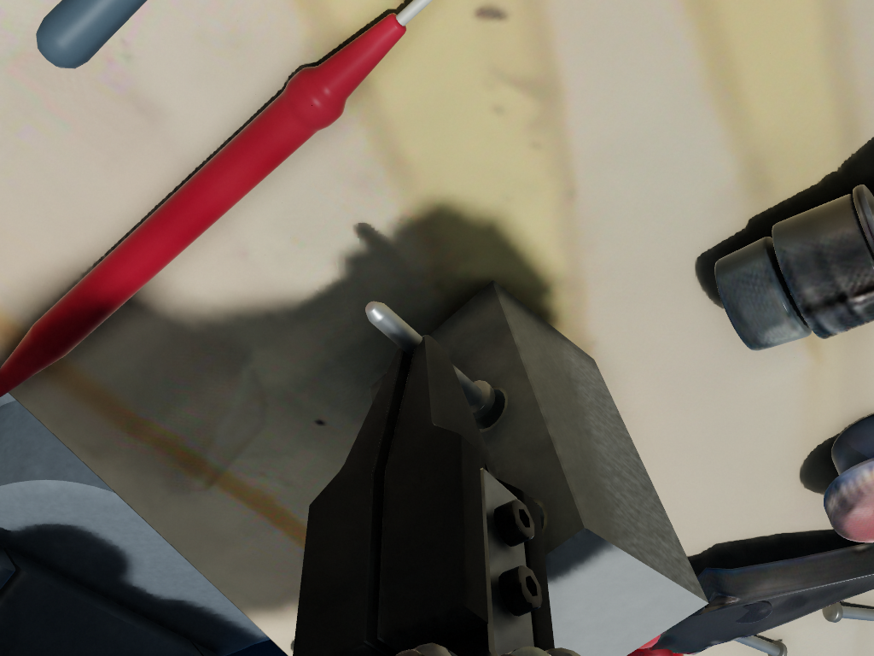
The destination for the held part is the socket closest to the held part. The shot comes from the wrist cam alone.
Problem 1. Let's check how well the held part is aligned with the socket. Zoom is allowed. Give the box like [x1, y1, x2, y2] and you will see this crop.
[350, 290, 560, 500]
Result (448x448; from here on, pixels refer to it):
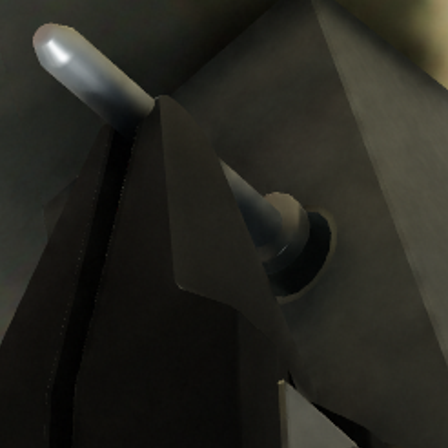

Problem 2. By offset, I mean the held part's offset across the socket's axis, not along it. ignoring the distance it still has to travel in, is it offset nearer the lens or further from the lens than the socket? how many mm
nearer the lens, 0.7 mm

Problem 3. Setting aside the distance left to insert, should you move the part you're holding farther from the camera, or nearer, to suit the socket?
Farther

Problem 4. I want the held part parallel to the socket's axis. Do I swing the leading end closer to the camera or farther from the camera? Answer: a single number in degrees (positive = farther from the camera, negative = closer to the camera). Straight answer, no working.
-4
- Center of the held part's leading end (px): (283, 244)
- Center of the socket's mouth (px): (294, 253)
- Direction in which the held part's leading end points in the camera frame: [0.60, 0.54, 0.59]
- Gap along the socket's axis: 2.2 mm
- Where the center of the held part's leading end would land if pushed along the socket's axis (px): (300, 255)
